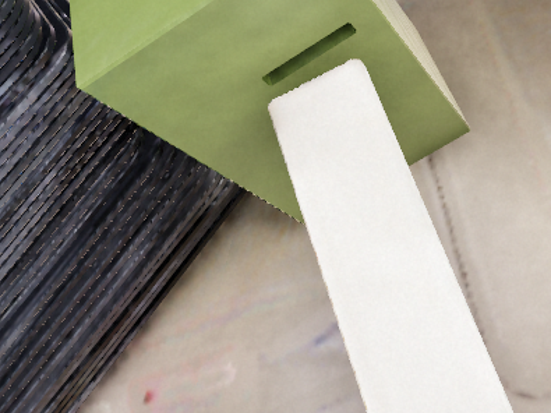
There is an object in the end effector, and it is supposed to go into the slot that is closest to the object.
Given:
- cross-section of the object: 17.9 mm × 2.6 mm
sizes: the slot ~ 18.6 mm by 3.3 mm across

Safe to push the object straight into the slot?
Not yet. Swing the object's tail end 8° to the near side, pivoting on its leading end. Turn it 5° counterclockwise, as seen from its tail end. Move the object 1 mm right. Then slide it straight in.

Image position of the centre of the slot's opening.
(308, 55)

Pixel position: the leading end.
(314, 81)

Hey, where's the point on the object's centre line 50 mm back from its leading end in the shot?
(426, 380)

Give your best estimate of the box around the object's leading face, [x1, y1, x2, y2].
[265, 54, 363, 108]

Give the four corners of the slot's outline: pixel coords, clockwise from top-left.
(260, 78), (349, 21), (357, 31), (270, 86)

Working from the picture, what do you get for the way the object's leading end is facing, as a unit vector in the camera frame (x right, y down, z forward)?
[-0.33, -0.81, 0.49]

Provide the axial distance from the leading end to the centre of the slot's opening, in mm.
6 mm

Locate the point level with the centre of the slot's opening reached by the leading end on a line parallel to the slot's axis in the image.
(304, 56)
